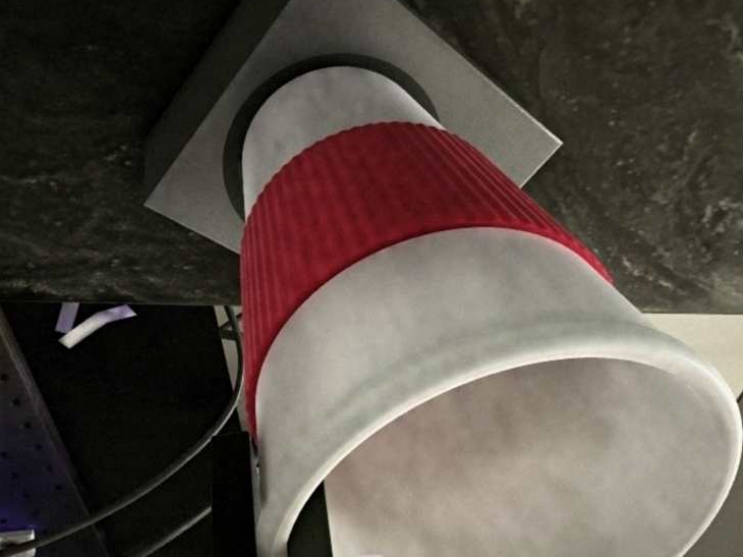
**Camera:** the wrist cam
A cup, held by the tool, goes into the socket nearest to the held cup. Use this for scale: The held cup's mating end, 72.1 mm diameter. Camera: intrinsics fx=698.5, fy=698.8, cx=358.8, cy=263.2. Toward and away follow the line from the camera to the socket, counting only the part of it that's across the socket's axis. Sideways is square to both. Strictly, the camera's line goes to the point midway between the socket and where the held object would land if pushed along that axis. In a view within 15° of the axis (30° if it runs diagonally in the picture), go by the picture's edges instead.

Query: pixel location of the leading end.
(336, 158)
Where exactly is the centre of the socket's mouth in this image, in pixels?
(336, 163)
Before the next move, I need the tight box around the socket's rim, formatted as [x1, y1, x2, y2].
[238, 69, 428, 244]
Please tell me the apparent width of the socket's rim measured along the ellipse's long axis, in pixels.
194
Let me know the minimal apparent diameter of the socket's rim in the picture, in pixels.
170
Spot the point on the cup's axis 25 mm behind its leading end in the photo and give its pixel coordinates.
(351, 189)
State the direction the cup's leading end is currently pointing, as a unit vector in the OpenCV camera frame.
[-0.22, -0.54, 0.81]
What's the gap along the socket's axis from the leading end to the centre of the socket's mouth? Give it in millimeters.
6.8 mm
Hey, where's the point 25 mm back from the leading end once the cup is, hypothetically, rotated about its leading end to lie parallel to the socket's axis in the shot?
(351, 191)
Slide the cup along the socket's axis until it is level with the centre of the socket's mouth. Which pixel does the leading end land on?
(332, 149)
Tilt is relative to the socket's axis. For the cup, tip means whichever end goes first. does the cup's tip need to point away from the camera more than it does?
no
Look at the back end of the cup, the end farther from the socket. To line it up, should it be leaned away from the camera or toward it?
Away
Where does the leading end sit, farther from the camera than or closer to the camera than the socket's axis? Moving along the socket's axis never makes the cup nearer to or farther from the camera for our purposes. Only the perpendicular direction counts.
closer
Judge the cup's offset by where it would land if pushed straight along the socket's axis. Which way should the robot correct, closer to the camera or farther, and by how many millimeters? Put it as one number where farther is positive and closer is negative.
+6.0 mm
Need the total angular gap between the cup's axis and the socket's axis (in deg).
2
